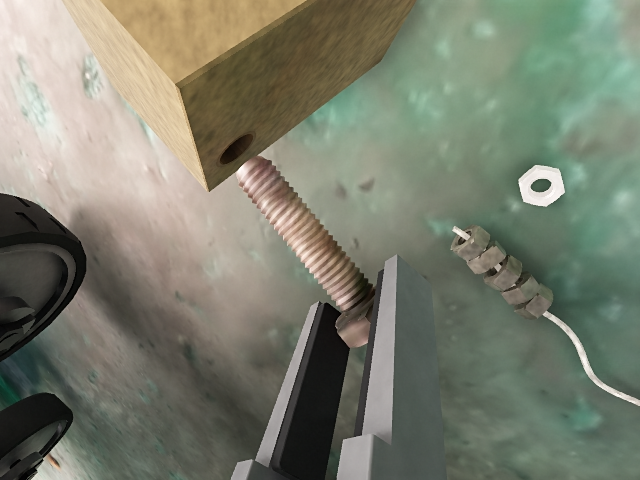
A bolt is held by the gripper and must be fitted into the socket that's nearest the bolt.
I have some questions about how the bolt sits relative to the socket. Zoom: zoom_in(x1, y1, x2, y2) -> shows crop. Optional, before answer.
zoom_in(160, 50, 380, 270)
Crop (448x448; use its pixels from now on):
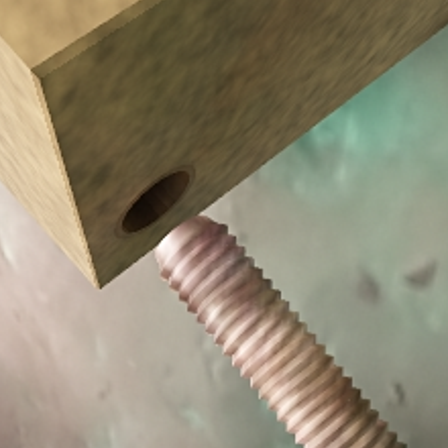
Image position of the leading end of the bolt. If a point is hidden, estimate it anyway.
(181, 236)
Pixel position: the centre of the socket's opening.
(156, 202)
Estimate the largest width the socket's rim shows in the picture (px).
88
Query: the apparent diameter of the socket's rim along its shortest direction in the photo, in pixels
29
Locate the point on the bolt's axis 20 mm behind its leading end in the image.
(272, 348)
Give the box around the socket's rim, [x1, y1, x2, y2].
[121, 170, 189, 233]
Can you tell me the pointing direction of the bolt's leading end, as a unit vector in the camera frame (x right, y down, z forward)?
[-0.63, -0.77, 0.01]
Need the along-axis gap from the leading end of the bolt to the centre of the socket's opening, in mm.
6.8
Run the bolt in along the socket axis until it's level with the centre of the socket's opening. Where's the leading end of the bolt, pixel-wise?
(148, 199)
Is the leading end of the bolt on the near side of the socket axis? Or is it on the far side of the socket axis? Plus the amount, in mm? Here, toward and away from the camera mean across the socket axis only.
3.1 mm to the near side
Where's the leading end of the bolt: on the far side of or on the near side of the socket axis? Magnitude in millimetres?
3.1 mm to the near side
